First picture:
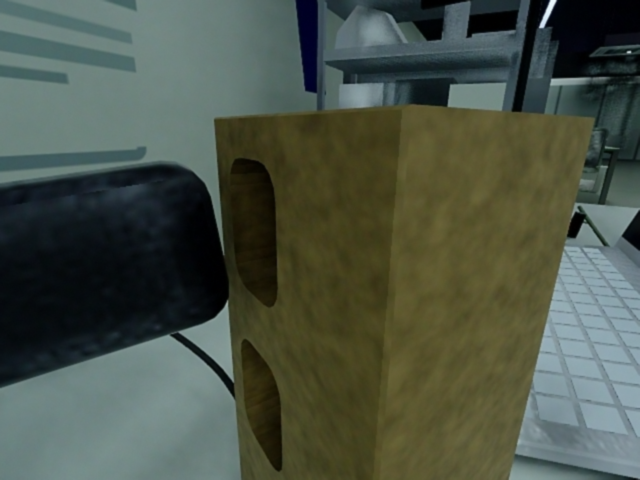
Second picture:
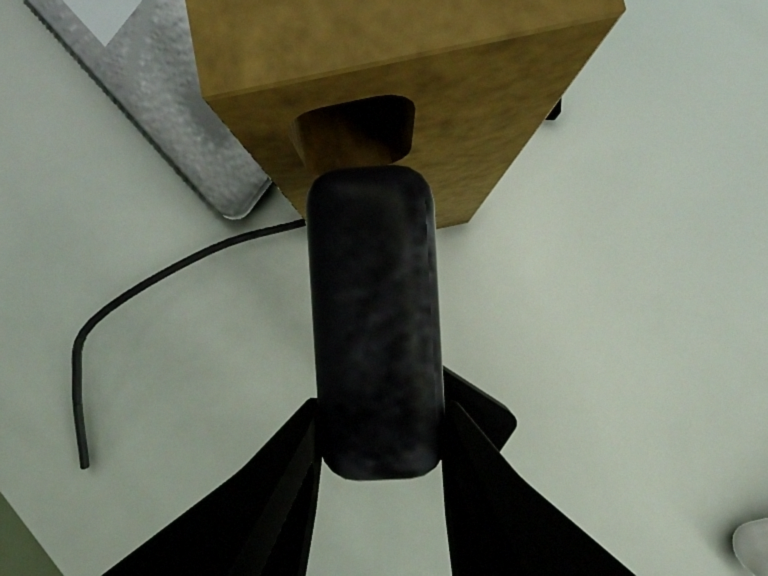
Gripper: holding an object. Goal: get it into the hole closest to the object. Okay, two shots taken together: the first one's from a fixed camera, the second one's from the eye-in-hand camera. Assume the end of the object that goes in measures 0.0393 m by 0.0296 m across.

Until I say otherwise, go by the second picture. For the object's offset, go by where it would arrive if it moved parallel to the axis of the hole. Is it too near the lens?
Yes
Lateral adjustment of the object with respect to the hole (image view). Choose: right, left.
Left
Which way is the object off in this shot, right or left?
It's off to the right.
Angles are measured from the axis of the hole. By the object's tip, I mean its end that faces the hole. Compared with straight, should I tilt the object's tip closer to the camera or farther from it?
Farther from the camera.
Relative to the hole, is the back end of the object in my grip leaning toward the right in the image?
No
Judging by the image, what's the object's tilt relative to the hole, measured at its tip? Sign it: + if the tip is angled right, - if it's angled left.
8.7°
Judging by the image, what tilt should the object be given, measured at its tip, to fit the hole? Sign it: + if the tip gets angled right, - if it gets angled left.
-8.7°
